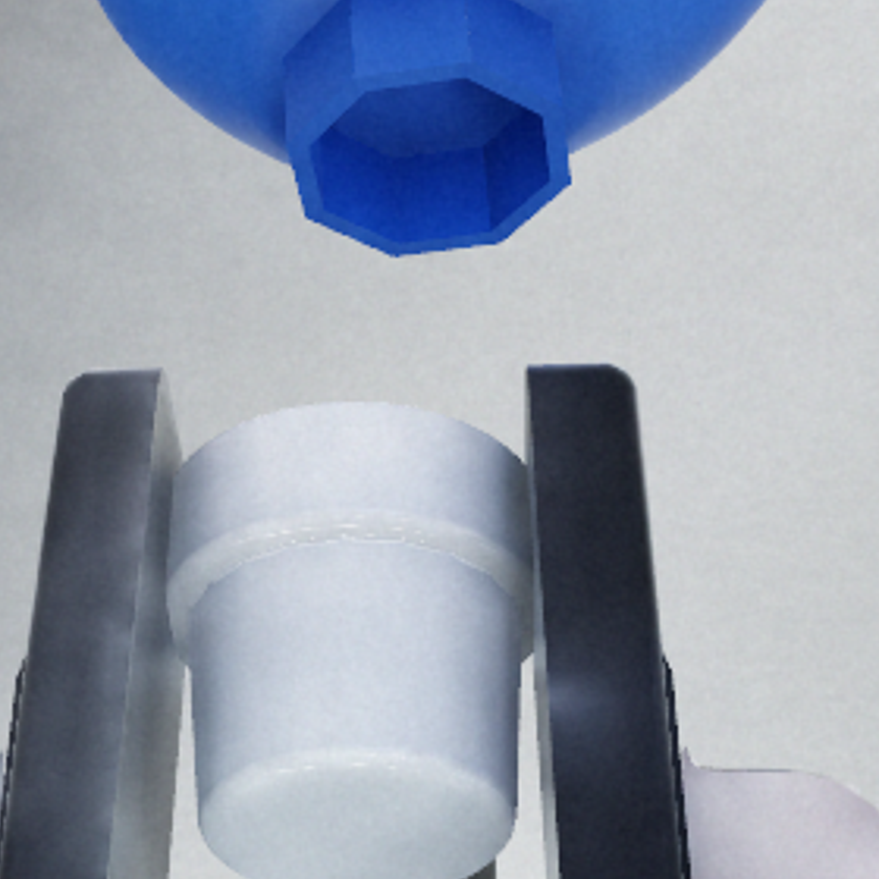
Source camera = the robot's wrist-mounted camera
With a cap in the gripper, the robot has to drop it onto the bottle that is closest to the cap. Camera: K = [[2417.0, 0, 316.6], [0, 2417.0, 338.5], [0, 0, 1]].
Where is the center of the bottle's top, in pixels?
(429, 165)

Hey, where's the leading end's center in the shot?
(352, 509)

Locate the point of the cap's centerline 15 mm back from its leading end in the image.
(357, 709)

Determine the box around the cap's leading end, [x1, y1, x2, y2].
[163, 396, 540, 610]

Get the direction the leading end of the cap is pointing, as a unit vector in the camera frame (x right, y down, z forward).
[-0.01, -0.79, 0.62]

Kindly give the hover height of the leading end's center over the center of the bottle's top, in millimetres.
20.1

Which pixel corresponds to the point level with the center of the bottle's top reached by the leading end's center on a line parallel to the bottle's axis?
(344, 273)

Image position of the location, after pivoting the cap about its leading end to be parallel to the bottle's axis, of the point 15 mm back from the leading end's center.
(360, 710)

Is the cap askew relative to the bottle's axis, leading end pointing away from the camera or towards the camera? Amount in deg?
1° away

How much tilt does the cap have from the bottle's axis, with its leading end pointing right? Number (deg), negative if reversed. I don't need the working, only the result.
1

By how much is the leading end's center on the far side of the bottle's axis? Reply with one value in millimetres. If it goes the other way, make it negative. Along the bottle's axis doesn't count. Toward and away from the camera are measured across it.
11.1
